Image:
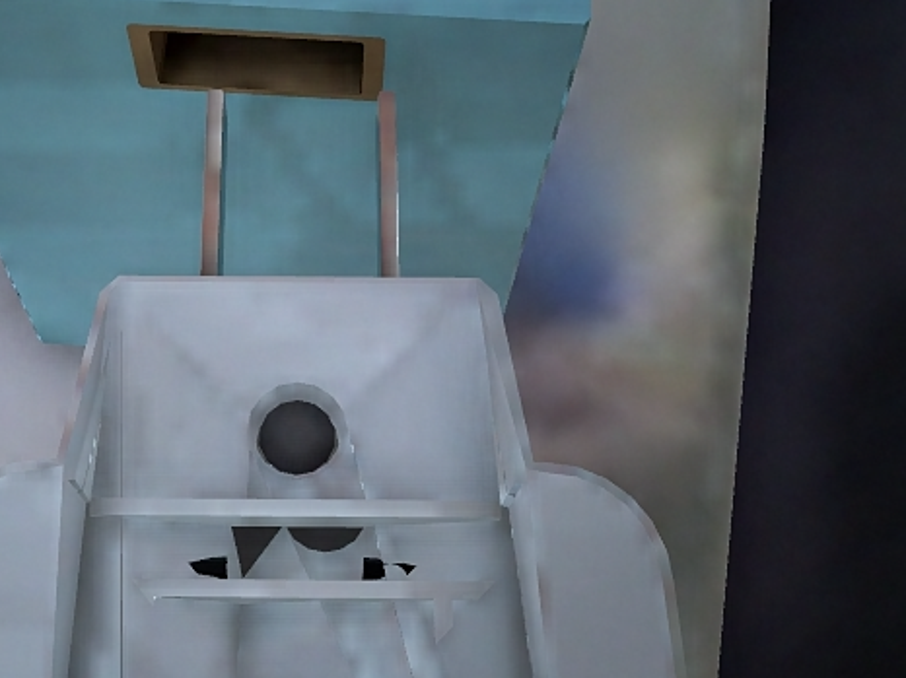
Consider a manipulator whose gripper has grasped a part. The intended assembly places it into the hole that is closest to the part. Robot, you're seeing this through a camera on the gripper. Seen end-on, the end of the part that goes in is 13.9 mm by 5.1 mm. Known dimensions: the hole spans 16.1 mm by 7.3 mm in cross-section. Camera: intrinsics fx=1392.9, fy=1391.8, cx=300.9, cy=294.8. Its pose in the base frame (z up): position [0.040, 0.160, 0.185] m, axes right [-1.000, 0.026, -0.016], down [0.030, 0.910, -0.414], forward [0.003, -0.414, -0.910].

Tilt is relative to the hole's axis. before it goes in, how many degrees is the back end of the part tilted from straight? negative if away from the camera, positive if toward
-3°
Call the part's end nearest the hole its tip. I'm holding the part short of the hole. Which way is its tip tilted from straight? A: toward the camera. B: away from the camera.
A
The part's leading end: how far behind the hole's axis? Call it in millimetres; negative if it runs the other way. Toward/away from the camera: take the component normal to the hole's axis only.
-0.6
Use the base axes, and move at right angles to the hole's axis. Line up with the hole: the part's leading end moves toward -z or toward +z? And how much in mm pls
0.3 mm -z
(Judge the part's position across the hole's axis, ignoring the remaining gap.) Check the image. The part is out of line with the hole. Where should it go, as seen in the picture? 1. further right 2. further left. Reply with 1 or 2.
2
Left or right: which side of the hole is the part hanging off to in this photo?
right
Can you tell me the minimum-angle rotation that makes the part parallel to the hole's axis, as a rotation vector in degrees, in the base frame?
[3, 0, -4]
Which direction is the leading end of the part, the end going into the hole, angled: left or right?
left
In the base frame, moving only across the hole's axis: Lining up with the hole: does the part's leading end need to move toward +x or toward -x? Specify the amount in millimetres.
3.6 mm +x
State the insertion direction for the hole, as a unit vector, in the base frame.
[-0.10, -0.99, 0.00]
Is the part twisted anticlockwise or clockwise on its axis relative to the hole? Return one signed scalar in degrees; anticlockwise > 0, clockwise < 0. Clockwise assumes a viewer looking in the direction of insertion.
-1
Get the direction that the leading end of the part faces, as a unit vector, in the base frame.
[-0.04, -1.00, 0.06]
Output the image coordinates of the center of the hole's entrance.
[257, 63]
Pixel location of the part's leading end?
[301, 105]
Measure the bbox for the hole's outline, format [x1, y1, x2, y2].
[147, 30, 364, 95]
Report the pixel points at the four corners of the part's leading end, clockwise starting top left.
[206, 88], [395, 89], [392, 121], [211, 121]
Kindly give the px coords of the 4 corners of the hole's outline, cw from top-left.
[147, 30], [364, 42], [361, 95], [158, 84]
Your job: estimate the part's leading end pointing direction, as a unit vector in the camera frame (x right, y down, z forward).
[0.01, -0.93, 0.36]
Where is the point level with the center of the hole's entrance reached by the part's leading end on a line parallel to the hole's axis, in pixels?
[305, 64]
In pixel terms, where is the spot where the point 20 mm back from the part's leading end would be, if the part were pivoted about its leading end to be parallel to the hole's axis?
[279, 351]
